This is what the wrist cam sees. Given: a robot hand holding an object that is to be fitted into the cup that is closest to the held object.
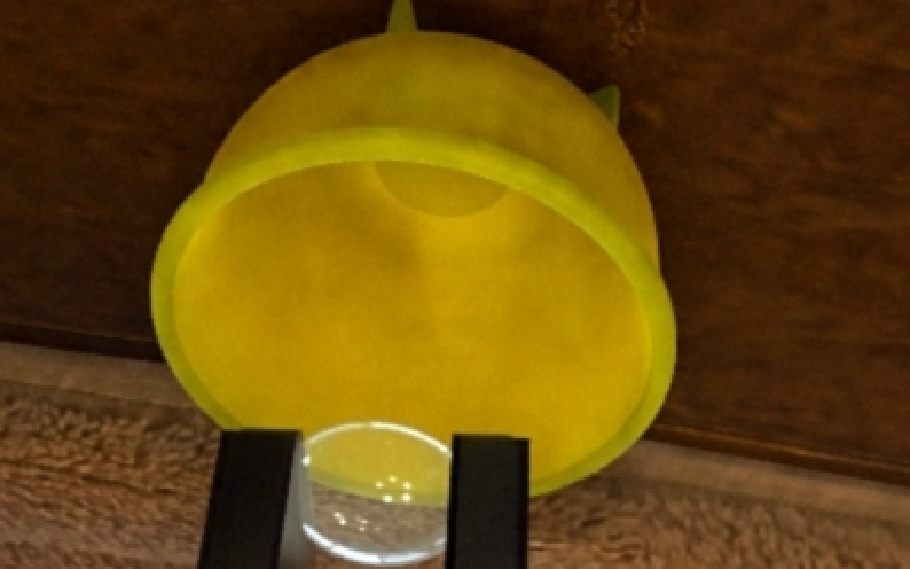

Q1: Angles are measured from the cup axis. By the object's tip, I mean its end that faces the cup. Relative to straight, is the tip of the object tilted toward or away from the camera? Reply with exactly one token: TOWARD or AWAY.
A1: AWAY
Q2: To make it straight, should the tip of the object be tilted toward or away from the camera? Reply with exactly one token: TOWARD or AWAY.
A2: TOWARD
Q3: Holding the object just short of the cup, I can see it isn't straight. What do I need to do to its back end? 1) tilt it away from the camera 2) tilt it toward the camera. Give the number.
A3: 1
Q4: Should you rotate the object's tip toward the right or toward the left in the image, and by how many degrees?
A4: Toward the right, 4°
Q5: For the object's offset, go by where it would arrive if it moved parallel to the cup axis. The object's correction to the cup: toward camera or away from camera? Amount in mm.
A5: Away from camera, 4.9 mm.
